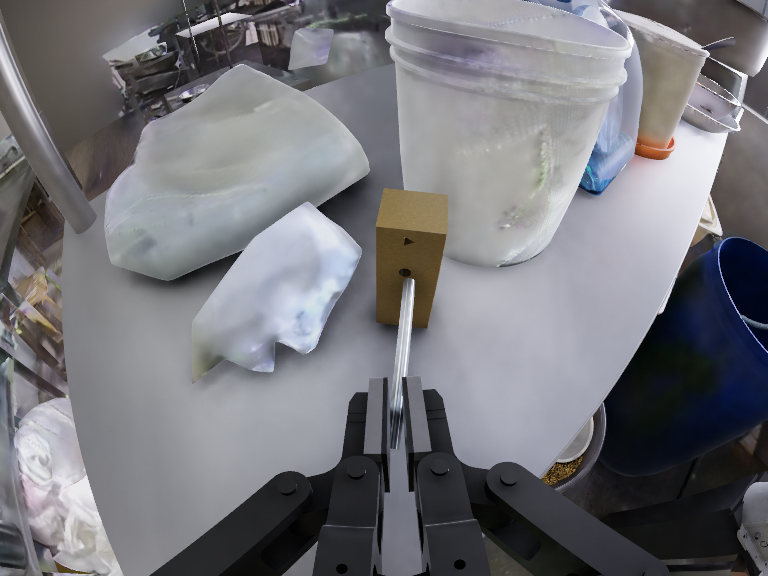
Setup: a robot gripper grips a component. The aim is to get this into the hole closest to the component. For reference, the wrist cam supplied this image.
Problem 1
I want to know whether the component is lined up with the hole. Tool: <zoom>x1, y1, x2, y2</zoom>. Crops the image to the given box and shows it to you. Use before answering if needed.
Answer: <zoom>350, 230, 450, 330</zoom>
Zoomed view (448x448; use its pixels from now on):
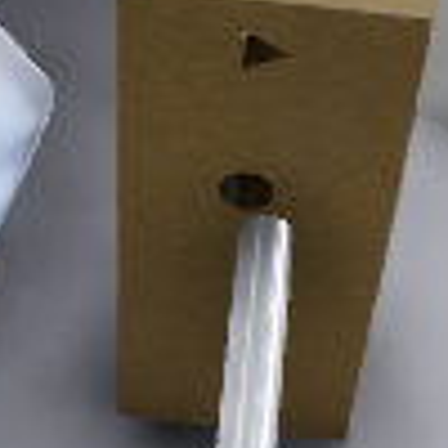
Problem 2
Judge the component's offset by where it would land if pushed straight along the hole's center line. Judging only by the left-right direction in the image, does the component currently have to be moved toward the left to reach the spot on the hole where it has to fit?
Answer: Yes
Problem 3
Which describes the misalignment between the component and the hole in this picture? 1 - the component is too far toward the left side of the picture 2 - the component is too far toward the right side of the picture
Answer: 2
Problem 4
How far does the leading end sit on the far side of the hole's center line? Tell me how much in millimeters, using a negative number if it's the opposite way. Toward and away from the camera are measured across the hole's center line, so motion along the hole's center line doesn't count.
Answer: 2
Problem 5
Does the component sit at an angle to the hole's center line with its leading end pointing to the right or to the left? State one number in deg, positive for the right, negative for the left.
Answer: -1
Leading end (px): [266, 232]
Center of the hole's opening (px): [246, 191]
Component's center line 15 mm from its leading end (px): [255, 344]
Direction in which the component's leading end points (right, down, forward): [0.11, -0.79, 0.60]
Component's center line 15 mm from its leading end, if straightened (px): [253, 344]
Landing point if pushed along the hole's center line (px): [269, 205]
